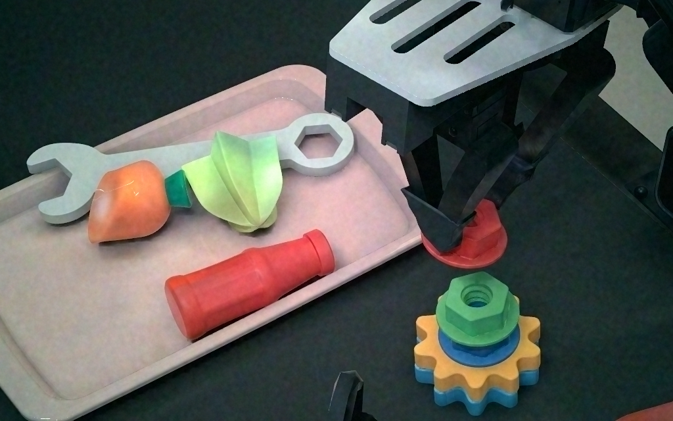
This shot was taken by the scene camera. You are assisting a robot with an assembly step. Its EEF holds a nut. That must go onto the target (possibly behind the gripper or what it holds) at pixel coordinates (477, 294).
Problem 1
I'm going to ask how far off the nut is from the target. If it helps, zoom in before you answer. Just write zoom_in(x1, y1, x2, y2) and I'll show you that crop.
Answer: zoom_in(380, 160, 550, 330)
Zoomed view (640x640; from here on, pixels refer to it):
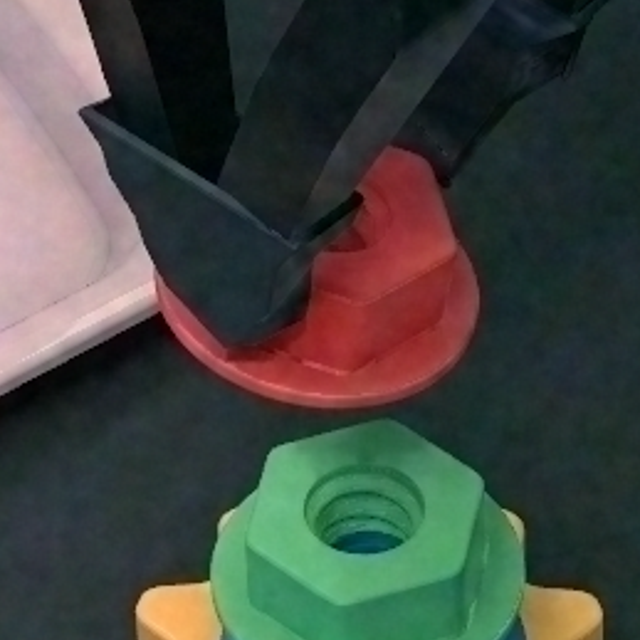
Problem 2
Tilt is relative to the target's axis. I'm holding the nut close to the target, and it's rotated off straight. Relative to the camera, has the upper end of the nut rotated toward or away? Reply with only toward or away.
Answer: away
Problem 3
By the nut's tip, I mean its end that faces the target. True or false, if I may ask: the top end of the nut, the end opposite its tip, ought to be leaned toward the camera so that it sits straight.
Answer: True
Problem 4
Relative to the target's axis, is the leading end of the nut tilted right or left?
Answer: Left
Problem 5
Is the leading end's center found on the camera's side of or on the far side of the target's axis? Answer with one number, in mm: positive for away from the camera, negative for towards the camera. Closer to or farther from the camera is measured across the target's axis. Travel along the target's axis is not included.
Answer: 7
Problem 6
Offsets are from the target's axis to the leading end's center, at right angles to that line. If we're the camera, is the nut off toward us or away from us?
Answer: away from us
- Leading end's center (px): (314, 293)
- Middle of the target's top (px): (366, 506)
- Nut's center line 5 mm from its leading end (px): (321, 259)
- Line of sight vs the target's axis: 41°
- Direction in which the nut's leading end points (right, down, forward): [-0.08, 0.71, 0.70]
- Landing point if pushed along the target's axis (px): (321, 457)
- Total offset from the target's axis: 9 mm
